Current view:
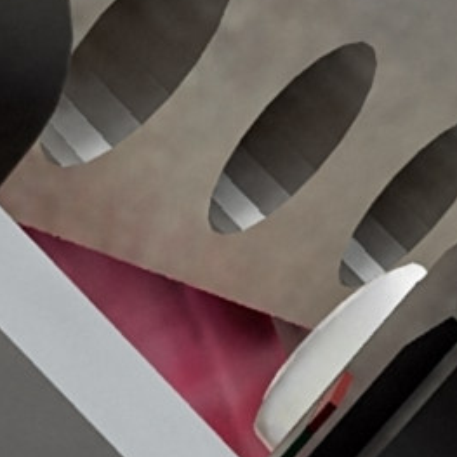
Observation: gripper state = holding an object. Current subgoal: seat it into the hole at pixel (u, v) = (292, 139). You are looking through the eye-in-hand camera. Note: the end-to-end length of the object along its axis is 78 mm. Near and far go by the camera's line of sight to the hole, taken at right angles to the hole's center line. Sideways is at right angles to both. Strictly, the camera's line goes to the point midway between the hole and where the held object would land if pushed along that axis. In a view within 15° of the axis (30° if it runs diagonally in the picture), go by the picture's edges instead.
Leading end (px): x=330, y=341
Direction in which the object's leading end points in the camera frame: [-0.63, -0.68, 0.37]
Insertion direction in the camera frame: [-0.60, -0.61, 0.52]
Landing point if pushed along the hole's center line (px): x=234, y=237
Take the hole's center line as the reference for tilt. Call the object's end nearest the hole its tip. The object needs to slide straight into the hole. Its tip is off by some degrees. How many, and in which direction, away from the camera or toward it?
10 degrees, toward the camera.
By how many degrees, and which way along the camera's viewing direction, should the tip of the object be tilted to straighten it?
10° away from the camera
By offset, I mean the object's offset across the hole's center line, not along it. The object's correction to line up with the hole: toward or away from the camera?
Toward
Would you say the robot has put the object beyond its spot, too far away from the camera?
Yes
